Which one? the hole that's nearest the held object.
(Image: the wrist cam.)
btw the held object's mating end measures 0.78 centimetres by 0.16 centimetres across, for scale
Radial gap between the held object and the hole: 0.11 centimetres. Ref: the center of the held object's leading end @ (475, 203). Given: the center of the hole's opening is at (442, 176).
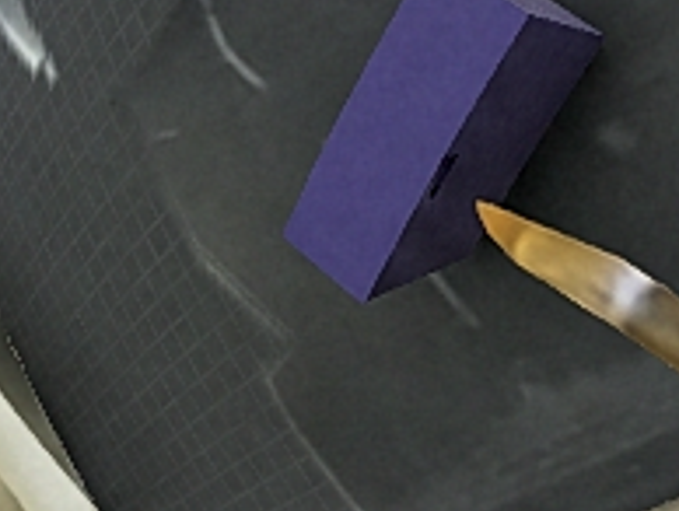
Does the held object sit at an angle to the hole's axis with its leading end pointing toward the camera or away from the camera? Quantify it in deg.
Toward, 1°

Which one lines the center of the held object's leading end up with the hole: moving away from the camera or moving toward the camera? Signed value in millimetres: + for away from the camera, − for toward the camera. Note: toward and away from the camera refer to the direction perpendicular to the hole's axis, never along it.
1.9

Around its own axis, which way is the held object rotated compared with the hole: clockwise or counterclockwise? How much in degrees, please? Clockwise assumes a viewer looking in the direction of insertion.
Hard to tell from this view: somewhere between 6° clockwise and 33° counterclockwise. A closer look or another angle would help.
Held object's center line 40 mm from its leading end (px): (653, 332)
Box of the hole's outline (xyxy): [428, 154, 457, 198]
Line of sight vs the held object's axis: 75°
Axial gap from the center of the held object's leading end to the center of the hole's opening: 8.9 mm
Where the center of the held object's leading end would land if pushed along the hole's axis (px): (438, 175)
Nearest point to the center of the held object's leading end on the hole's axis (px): (478, 203)
